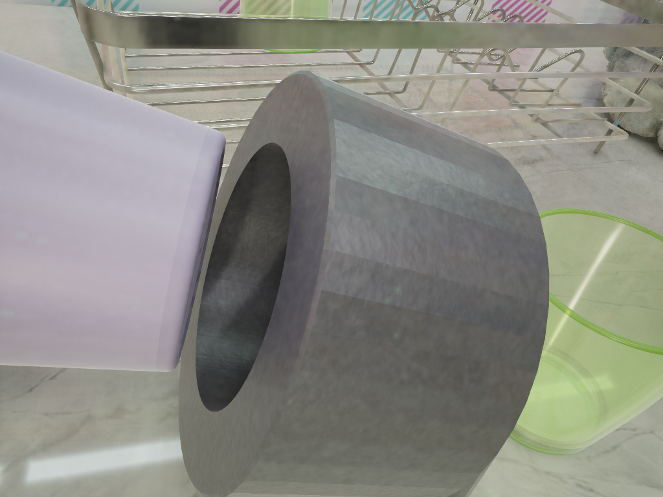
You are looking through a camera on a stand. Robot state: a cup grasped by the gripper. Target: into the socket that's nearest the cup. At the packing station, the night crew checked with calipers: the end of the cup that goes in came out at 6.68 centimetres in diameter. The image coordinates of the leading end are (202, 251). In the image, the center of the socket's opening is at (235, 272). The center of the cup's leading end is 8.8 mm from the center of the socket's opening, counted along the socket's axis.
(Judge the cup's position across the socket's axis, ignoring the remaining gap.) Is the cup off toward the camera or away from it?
away
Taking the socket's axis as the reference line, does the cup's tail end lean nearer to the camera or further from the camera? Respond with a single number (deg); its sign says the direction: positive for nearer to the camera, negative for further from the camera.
-13
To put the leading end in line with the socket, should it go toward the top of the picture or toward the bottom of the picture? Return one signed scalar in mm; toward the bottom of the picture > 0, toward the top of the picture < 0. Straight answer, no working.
3.3
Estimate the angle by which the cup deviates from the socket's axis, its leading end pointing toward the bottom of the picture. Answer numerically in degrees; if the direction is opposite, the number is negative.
-1
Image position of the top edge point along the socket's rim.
(265, 144)
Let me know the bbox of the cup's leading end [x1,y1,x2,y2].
[175, 133, 227, 371]
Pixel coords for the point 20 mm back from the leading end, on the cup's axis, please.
(120, 235)
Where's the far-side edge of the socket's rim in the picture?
(208, 264)
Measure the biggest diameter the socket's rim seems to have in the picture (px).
276
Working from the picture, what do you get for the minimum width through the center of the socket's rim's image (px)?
74
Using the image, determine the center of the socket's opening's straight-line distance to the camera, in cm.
13.3 cm
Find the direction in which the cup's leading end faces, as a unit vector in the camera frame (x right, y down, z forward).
[0.96, 0.20, 0.21]
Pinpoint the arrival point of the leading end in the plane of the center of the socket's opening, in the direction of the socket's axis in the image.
(235, 259)
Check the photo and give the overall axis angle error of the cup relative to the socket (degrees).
13
